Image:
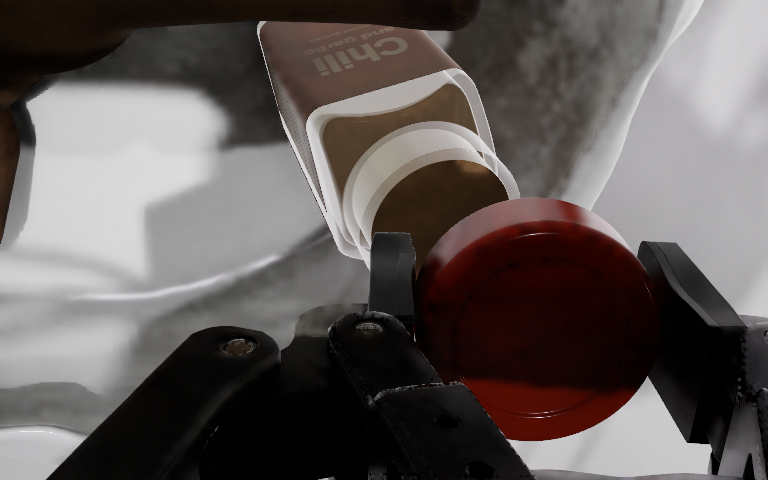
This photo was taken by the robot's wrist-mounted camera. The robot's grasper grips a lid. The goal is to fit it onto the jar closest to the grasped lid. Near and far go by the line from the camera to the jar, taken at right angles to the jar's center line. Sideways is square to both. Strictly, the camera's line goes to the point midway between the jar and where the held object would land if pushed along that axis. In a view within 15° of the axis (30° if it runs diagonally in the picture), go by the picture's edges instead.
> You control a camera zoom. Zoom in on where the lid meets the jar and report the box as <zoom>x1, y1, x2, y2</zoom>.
<zoom>318, 30, 768, 480</zoom>
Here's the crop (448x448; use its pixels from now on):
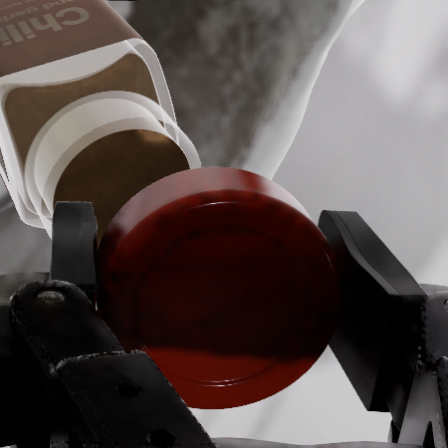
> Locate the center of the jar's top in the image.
(123, 195)
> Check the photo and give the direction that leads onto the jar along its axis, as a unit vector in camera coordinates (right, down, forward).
[-0.28, -0.51, 0.81]
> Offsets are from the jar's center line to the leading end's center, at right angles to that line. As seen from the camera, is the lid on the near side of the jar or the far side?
far
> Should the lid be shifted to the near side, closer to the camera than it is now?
Yes
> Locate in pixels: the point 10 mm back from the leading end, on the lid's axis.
(216, 296)
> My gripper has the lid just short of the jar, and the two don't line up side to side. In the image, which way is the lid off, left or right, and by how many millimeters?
Right, 4.8 mm
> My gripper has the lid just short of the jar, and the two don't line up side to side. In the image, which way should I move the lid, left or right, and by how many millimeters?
Left, 4.8 mm
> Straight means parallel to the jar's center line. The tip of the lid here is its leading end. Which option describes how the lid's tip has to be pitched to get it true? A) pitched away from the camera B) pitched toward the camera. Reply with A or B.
B
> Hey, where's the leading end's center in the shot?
(207, 273)
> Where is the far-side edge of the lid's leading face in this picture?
(260, 358)
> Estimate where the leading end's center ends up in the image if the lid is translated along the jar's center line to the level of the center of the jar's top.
(147, 191)
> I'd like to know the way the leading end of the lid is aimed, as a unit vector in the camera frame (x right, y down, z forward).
[-0.01, -0.34, 0.94]
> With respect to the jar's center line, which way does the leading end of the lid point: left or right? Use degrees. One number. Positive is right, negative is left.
6.4
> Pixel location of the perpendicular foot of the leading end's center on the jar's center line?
(179, 278)
